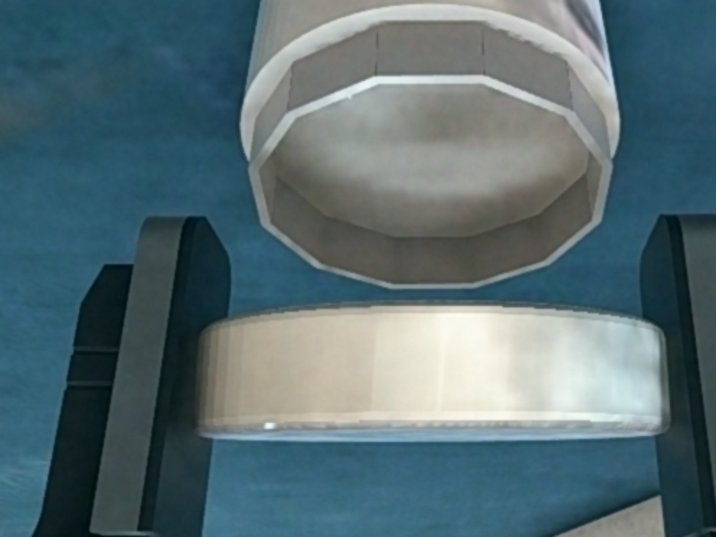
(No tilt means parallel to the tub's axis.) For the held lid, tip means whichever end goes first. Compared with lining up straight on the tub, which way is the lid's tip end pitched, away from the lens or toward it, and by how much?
Toward the lens, 21°
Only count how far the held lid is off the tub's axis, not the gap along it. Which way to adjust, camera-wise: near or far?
Far.
